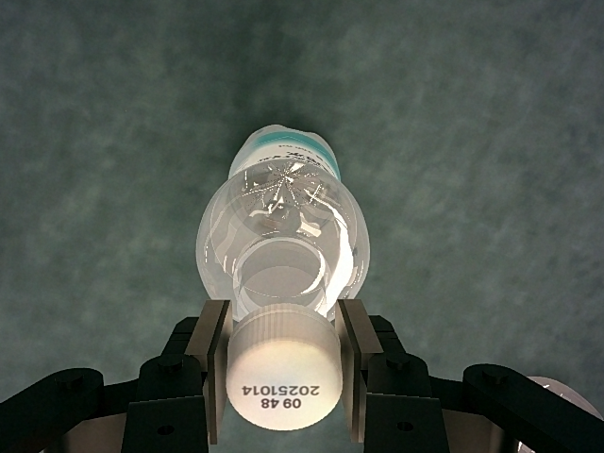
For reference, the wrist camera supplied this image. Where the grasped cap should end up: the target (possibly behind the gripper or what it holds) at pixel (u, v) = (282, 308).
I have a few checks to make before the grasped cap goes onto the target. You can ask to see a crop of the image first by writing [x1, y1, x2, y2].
[180, 190, 430, 440]
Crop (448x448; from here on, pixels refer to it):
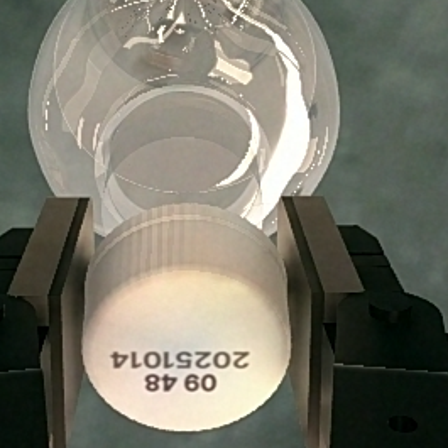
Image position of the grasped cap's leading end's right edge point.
[287, 288]
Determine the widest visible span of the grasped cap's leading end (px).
202 px
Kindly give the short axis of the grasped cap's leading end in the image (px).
164 px
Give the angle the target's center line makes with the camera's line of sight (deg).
27 degrees
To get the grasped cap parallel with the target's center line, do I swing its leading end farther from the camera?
Yes
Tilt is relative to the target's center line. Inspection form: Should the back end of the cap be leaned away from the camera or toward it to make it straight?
The back end should be leaned 6° toward the camera.
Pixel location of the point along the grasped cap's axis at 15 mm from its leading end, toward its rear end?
[186, 356]
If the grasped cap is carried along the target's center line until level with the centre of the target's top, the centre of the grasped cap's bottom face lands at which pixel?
[186, 268]
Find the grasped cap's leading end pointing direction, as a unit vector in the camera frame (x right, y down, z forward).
[-0.03, -0.42, 0.91]
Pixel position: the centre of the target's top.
[182, 212]
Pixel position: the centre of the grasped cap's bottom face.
[186, 288]
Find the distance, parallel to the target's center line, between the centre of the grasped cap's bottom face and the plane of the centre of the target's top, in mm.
5.8 mm
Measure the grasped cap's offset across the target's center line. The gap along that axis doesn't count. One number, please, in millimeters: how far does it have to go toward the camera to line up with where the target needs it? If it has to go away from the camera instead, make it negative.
+9.8 mm
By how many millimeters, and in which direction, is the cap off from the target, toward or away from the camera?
9.8 mm away from the camera
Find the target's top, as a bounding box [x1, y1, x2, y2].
[101, 136, 263, 283]
